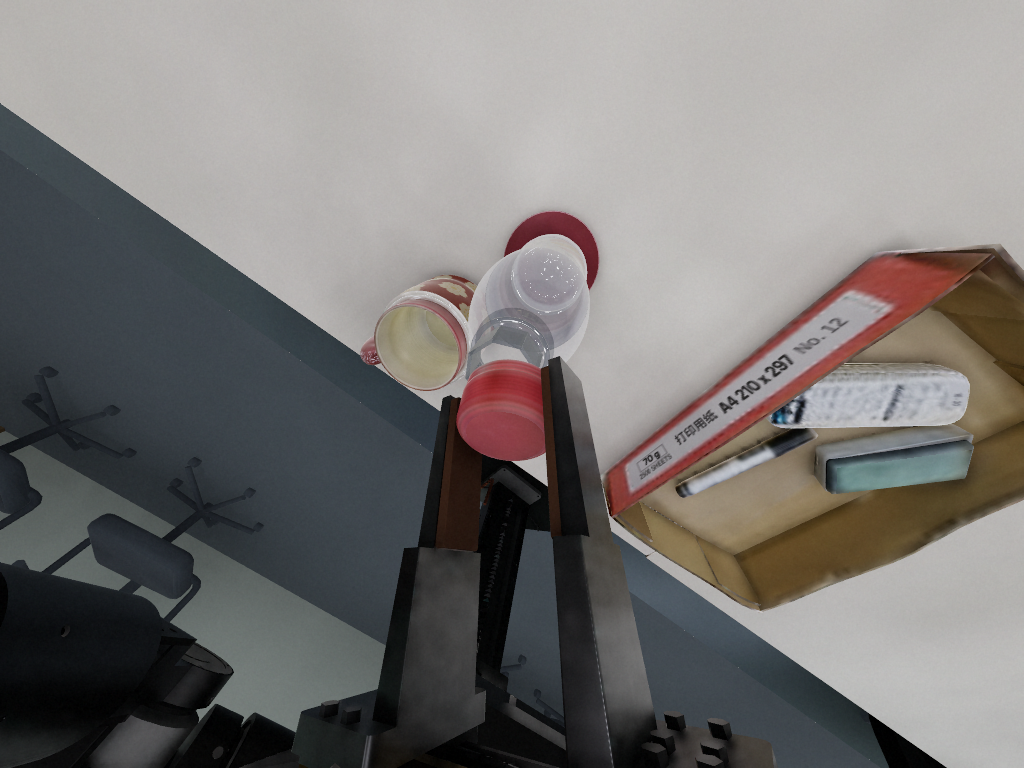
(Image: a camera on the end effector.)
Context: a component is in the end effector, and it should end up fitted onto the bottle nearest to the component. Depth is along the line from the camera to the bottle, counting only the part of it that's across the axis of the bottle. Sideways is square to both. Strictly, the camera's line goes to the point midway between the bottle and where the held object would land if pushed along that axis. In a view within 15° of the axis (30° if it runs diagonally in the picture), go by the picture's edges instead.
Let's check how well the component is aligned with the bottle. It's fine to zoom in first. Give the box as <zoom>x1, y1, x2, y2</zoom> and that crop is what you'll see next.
<zoom>430, 290, 620, 480</zoom>
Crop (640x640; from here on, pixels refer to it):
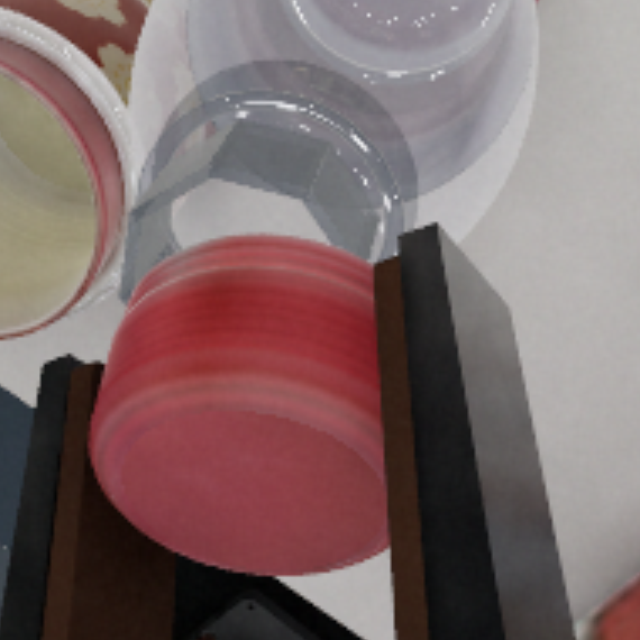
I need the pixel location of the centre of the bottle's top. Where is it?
x=238, y=285
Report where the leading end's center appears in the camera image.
x=278, y=349
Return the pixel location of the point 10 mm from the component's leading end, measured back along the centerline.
x=265, y=426
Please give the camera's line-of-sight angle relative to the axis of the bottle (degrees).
30°
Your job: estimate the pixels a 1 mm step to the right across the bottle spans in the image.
9.5
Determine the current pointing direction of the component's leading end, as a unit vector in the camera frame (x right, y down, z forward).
[0.13, -0.71, 0.70]
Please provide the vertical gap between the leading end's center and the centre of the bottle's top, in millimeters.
6 mm
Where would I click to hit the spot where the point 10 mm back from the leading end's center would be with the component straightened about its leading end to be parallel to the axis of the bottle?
x=258, y=402
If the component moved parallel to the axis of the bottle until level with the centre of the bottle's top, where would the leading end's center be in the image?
x=288, y=323
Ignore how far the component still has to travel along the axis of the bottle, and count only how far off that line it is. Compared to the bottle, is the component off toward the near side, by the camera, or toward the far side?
Toward the far side, 2 mm.
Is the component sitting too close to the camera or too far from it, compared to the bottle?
Too far
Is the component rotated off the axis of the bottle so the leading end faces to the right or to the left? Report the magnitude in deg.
Left, 9°
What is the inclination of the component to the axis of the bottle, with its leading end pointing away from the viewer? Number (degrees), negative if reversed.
-14
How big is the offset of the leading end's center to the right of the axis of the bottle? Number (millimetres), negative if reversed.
6
